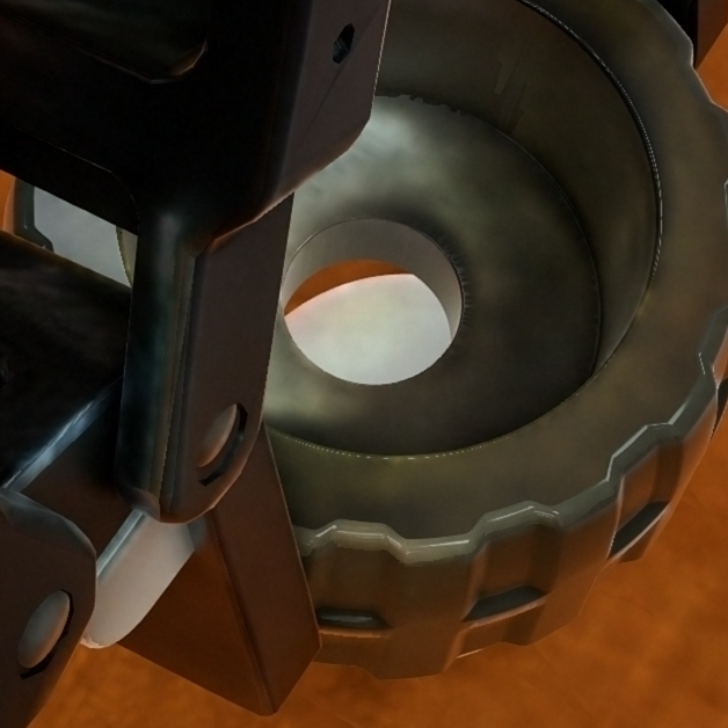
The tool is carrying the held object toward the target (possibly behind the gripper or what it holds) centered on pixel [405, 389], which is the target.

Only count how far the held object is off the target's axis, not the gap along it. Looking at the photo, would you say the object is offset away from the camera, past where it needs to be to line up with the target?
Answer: Yes
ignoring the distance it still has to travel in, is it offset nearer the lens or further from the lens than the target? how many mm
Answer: further from the lens, 2.1 mm
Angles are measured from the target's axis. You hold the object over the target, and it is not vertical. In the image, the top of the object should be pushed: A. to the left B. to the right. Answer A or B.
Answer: A
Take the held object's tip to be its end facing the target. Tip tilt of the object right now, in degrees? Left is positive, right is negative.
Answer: +5°
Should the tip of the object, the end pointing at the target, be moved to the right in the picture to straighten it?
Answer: Yes
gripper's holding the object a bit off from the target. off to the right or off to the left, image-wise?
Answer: to the left
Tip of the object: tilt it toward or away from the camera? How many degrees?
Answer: Toward, 4°
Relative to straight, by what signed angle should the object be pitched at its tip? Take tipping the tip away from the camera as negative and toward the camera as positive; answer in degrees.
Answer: +4°
